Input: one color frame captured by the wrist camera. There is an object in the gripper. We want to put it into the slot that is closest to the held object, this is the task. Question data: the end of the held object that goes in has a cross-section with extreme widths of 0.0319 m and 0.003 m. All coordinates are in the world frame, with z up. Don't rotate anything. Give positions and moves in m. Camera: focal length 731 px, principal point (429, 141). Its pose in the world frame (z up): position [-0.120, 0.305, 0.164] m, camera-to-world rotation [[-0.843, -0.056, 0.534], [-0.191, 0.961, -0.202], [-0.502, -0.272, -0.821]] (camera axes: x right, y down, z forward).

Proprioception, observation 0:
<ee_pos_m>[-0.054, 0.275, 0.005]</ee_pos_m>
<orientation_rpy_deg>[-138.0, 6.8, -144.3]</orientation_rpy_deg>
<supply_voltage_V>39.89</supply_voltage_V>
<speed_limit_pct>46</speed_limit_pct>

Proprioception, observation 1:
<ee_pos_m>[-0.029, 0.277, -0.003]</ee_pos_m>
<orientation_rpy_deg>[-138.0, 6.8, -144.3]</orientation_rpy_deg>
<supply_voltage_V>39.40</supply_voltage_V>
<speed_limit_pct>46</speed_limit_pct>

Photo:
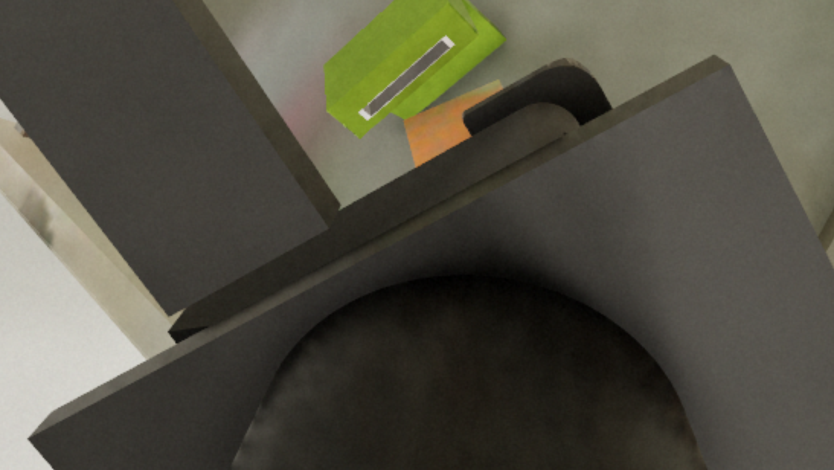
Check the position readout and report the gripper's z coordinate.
-0.003
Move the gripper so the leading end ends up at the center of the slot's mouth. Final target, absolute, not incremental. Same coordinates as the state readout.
[-0.018, 0.274, 0.009]
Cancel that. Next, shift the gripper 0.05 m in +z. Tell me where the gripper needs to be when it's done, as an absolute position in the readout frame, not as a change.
[-0.029, 0.277, 0.047]
